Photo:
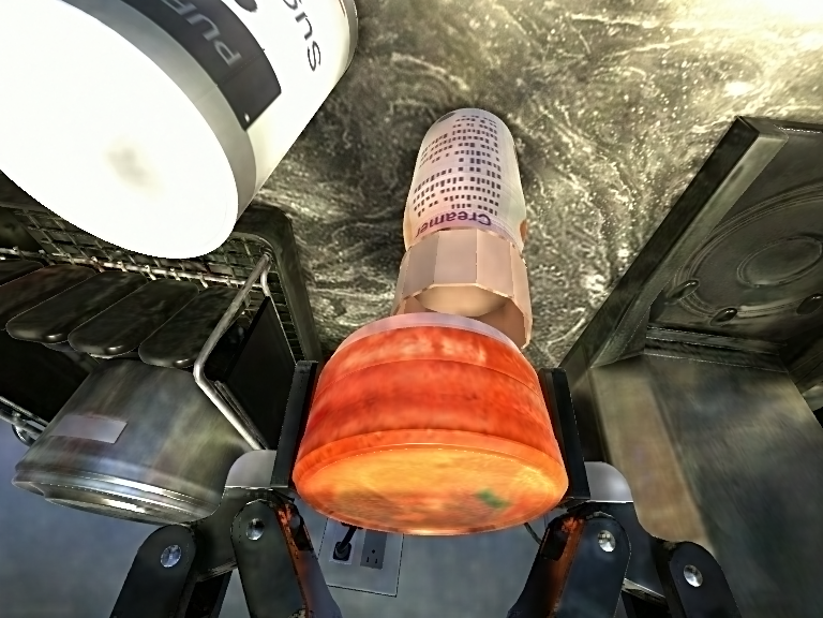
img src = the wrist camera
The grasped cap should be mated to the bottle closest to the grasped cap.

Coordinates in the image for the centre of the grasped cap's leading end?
[427, 379]
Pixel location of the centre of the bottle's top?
[459, 332]
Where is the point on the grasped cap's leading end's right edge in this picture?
[525, 380]
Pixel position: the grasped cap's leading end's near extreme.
[427, 311]
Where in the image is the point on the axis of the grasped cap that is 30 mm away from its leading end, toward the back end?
[427, 469]
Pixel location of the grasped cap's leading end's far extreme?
[426, 426]
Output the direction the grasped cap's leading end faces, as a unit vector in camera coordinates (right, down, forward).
[0.03, -0.71, 0.71]
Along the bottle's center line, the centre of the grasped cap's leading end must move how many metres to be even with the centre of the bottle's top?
0.0391 m
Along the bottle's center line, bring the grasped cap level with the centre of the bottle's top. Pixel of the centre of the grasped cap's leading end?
[436, 296]
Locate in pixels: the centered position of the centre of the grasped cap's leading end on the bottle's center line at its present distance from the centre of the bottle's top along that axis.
[455, 412]
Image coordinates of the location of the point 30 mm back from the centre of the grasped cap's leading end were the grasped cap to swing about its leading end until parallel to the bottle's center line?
[417, 471]
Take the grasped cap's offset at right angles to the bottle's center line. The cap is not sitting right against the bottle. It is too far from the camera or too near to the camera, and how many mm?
Too near to the camera, by 23.1 mm.
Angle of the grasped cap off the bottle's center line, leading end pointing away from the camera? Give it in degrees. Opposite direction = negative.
4
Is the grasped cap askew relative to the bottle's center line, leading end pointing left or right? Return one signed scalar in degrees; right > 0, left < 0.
-6
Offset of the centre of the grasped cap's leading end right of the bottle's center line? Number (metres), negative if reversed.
-0.0111
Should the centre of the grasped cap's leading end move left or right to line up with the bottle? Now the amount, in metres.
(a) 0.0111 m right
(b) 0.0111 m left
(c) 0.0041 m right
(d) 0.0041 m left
a
